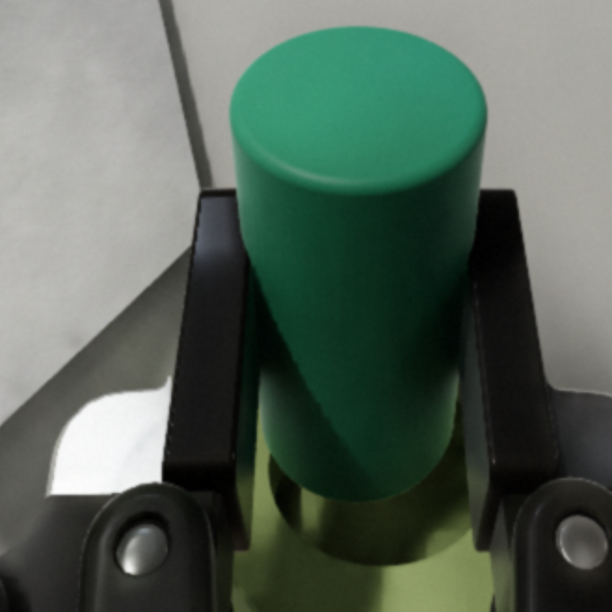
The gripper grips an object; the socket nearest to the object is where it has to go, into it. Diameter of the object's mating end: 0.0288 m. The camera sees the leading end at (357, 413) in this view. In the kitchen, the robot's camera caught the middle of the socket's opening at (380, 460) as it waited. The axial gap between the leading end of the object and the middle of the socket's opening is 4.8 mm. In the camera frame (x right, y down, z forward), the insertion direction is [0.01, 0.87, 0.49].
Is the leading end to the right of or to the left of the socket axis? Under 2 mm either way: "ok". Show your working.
Leading end at (357, 413), socket at (380, 460)
Gap along the axis ≈ 4.8 mm
Pushed straight in, it lands at (357, 435)
Its miss has a component of 22.5 px to the left
Scale that way ≈ 6.64 px/mm
Offset = 22.5 / 6.64 = 3.4 mm
=> left
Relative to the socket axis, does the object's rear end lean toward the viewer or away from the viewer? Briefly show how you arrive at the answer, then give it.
Leading end at (357, 413)
50 mm back along its center line: (358, 171)
If it were straight, that would be at (352, 133)
The difference has a component of 33.9 px toward the viewer
At about 4.62 px/mm, that's 33.9 / 4.62 = 7.3 mm
Its rear end leans asin(7.3 / 50) = 8° that way, so its leading end points away from the viewer
=> toward
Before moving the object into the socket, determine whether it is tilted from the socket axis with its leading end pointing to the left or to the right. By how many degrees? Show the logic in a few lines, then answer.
Leading end at (357, 413)
50 mm back along its center line: (358, 171)
If it were straight, that would be at (352, 133)
The difference has a component of 6.1 px to the right
At about 8.26 px/mm, that's 6.1 / 8.26 = 0.7 mm
Its rear end leans asin(0.7 / 50) = 1° that way, so its leading end points to the left
=> 1 degree left
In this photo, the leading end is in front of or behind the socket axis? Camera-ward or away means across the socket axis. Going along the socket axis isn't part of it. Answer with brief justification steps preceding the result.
Leading end at (357, 413), socket at (380, 460)
Gap along the axis ≈ 4.8 mm
Pushed straight in, it lands at (357, 435)
Its miss has a component of 25.3 px away from the viewer
Scale that way ≈ 5.54 px/mm
Offset = 25.3 / 5.54 = 4.6 mm
=> behind
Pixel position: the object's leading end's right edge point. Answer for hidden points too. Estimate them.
(453, 413)
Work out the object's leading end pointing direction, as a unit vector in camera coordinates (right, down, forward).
[-0.01, 0.79, 0.61]
